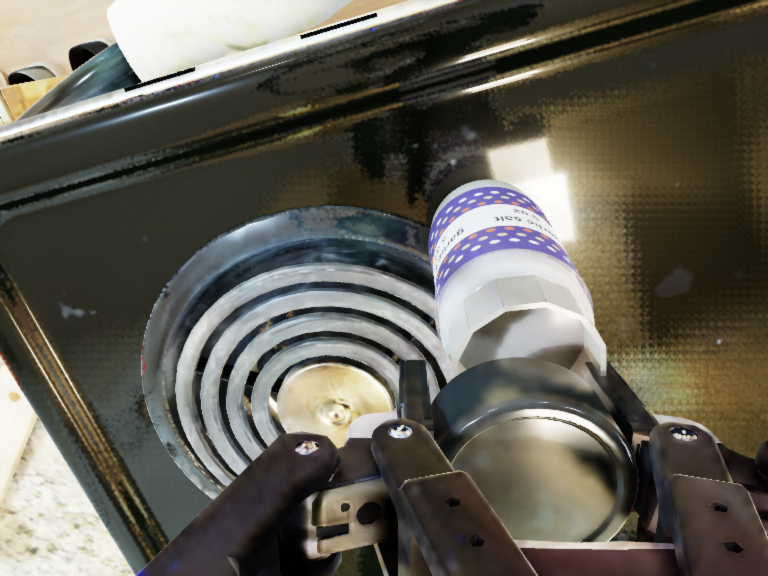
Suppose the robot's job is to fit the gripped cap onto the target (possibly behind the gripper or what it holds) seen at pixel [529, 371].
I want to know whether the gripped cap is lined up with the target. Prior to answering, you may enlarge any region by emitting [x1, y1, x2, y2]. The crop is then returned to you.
[360, 210, 680, 530]
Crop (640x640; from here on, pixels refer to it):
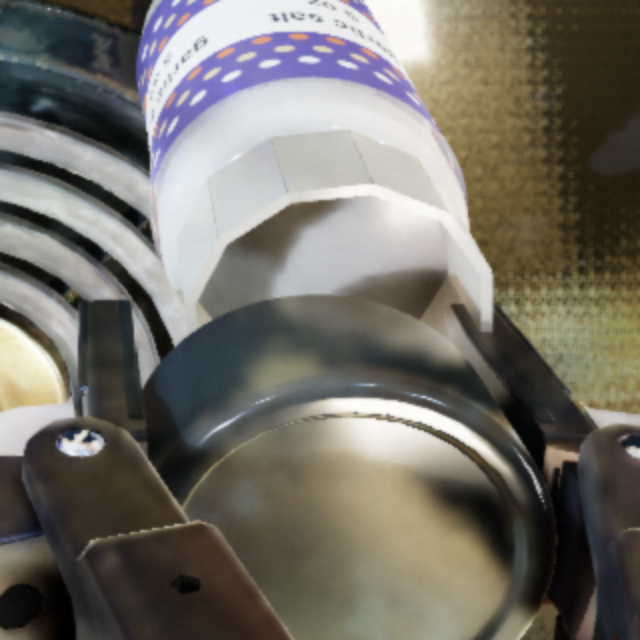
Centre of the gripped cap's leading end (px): (306, 451)
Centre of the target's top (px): (338, 322)
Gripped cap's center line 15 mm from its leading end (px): (331, 529)
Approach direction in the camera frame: [0.05, -0.41, 0.91]
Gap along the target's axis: 11 mm
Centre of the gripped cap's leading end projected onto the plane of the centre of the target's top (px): (294, 398)
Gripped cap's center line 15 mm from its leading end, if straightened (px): (326, 536)
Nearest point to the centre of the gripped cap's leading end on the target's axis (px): (354, 371)
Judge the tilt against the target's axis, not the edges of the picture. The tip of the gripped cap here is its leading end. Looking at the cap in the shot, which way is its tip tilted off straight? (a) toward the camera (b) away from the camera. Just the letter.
b
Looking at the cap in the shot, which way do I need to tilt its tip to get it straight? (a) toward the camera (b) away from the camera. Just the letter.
a
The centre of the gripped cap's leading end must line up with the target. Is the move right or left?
Right
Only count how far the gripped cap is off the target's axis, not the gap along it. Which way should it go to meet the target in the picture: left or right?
Right
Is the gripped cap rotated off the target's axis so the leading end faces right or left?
Left
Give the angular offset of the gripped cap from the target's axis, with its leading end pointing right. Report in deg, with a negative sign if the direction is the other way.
-3
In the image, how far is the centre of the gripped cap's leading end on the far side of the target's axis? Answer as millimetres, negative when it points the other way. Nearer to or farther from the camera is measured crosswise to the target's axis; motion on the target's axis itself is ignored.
10
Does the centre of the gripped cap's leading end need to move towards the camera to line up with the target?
Yes
